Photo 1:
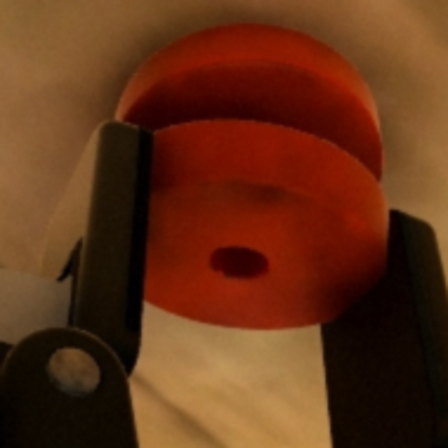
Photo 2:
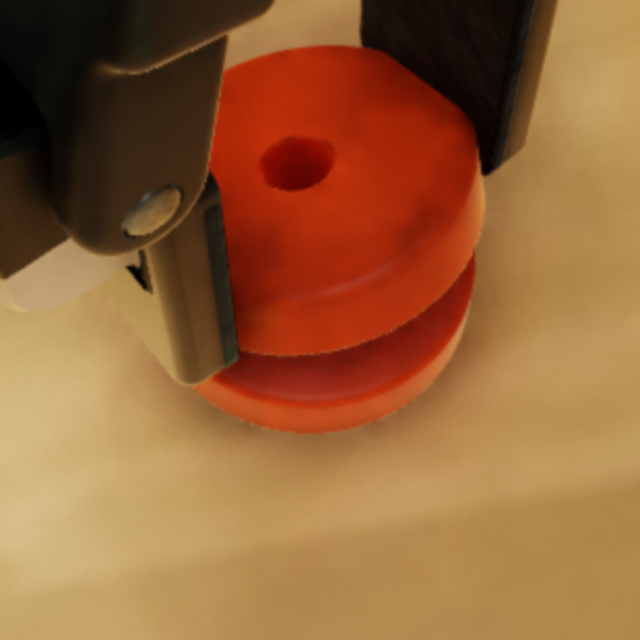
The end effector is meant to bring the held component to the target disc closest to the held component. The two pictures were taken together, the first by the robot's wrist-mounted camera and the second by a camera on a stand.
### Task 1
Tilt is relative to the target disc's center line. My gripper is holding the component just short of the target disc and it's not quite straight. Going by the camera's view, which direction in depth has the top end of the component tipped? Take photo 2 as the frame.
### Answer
Away from the camera
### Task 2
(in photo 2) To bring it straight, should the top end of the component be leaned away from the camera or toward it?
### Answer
Lean it 13 degrees toward the camera.
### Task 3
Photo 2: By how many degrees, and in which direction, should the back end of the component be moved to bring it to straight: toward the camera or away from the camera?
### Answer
13°, toward the camera
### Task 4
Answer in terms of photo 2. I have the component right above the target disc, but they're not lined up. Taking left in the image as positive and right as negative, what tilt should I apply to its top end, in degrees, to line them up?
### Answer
-11°
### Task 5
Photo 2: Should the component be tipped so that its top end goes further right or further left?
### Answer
right
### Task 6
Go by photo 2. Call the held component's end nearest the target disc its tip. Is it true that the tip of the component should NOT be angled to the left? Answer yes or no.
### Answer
no
